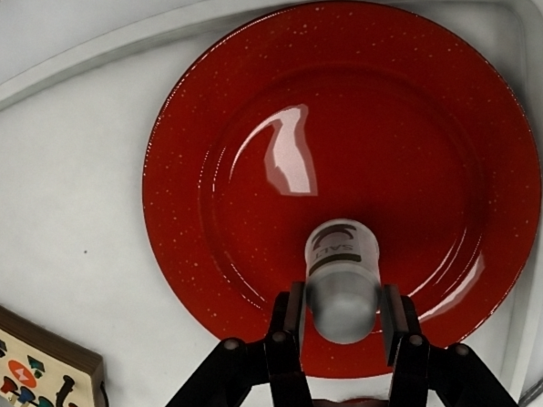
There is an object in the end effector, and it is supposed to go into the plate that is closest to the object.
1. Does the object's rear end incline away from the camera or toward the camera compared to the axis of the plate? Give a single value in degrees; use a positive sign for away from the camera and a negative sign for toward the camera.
0

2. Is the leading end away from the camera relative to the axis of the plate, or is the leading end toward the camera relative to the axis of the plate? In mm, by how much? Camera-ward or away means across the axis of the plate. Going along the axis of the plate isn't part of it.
21 mm away

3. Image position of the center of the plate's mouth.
(340, 214)

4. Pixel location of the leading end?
(342, 252)

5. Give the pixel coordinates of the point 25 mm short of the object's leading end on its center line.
(343, 273)

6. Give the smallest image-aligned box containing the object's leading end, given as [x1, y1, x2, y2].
[305, 218, 378, 284]

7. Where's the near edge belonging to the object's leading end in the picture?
(341, 218)

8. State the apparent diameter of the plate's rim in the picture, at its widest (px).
319

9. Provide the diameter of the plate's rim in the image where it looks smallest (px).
295

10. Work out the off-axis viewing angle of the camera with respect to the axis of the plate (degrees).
22

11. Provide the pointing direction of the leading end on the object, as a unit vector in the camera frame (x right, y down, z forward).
[0.02, -0.46, 0.89]

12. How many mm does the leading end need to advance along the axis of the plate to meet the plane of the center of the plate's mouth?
10 mm

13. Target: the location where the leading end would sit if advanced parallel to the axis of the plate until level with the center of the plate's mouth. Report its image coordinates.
(341, 245)
